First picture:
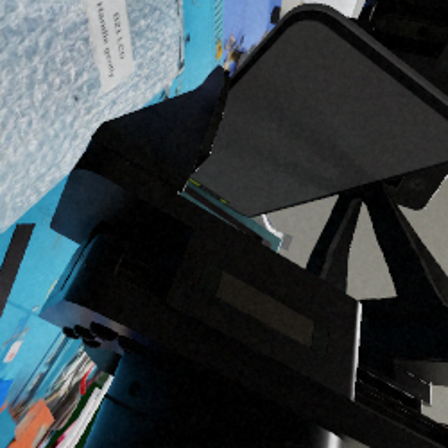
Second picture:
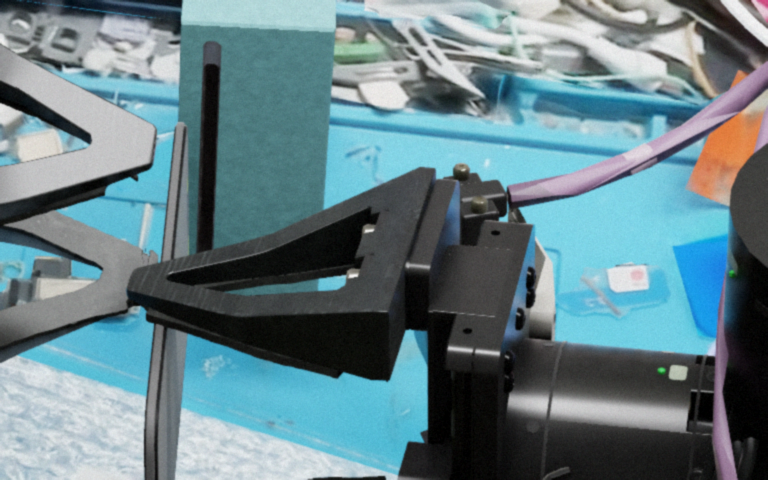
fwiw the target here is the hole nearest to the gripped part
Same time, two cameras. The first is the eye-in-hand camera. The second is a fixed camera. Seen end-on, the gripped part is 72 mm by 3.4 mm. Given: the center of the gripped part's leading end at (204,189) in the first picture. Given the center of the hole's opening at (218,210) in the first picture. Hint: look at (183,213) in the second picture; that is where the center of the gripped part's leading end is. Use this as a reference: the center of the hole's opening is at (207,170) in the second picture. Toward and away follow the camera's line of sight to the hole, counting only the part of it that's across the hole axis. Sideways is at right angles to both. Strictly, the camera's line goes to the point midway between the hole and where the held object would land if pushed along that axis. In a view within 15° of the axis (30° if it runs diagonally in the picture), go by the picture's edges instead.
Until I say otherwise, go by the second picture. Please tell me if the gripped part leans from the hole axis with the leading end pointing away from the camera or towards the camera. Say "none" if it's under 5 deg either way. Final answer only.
none
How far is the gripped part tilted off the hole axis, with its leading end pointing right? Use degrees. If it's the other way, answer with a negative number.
1
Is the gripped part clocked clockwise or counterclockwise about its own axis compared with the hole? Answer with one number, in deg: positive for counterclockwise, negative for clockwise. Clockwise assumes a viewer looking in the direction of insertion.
2
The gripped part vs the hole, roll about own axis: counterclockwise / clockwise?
counterclockwise
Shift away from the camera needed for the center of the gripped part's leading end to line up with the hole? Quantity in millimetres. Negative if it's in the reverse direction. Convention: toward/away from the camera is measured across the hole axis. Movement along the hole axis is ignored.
-15.5
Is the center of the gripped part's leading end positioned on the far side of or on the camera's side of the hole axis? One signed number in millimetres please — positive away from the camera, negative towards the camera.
15.5
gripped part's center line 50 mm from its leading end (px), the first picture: (240,168)
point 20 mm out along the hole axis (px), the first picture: (231,205)
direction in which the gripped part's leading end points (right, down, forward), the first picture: [-0.31, 0.24, 0.92]
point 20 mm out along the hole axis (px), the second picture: (205,209)
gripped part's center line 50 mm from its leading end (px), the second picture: (173,314)
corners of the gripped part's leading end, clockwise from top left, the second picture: (176,123), (188,123), (189,299), (178,299)
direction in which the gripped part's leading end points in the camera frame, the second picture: [-0.01, -0.57, 0.82]
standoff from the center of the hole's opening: 0.5 mm
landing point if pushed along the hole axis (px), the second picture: (183,212)
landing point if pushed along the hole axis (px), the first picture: (203,189)
